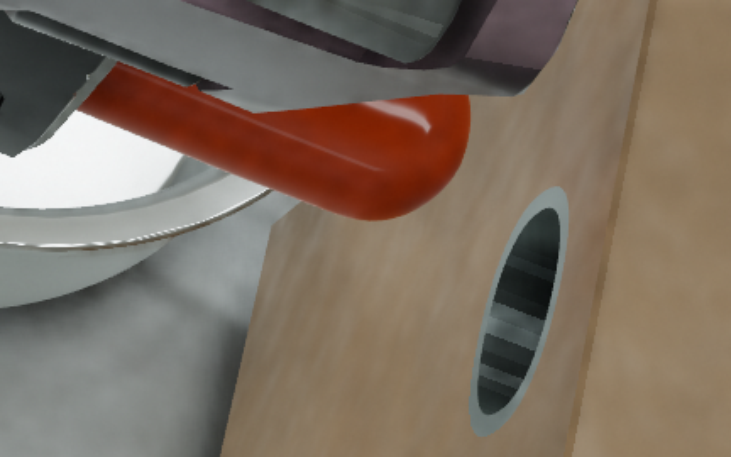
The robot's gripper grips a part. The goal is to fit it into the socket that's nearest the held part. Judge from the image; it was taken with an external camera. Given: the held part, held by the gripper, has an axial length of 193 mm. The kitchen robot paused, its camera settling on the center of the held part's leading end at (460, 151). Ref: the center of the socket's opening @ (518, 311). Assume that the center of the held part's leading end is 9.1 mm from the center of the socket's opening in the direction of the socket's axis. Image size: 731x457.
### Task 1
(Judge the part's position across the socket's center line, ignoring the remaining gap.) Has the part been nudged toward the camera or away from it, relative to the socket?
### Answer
Away from it
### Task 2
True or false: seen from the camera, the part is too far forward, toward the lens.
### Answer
False
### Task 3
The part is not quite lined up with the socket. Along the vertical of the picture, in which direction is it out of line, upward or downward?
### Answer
Upward
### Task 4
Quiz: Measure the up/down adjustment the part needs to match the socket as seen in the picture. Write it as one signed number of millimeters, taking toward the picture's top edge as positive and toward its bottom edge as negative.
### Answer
-10.8 mm
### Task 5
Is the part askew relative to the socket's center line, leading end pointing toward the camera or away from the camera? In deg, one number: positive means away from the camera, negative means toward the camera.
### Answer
0
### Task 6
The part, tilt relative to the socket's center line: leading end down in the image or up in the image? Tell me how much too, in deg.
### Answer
0°
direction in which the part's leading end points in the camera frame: [0.89, 0.31, 0.34]
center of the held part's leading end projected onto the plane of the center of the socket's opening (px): (553, 188)
